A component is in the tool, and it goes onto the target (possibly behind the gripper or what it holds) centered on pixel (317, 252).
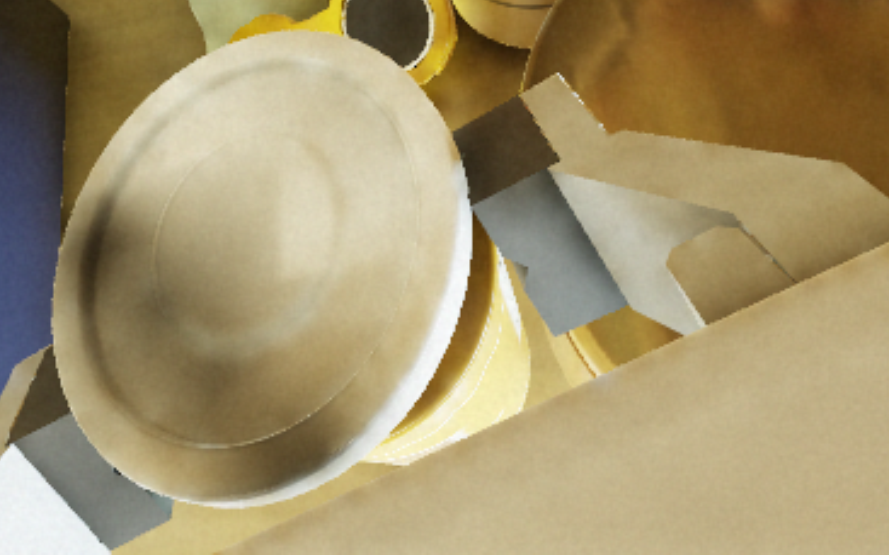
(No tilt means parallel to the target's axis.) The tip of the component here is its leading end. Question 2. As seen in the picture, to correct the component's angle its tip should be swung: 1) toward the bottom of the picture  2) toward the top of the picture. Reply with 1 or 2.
2
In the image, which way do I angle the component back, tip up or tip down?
Tip up
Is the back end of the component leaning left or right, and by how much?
Left, 11°
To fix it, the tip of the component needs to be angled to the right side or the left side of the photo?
It needs to be angled to the left side.
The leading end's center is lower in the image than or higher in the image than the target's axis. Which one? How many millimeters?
Lower, 4.2 mm
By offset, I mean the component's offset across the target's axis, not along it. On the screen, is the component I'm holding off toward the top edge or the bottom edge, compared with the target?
bottom
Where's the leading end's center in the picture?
[254, 239]
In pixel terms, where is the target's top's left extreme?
[157, 264]
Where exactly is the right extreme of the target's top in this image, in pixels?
[496, 239]
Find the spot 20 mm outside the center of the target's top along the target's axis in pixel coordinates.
[273, 213]
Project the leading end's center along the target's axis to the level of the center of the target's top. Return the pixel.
[315, 285]
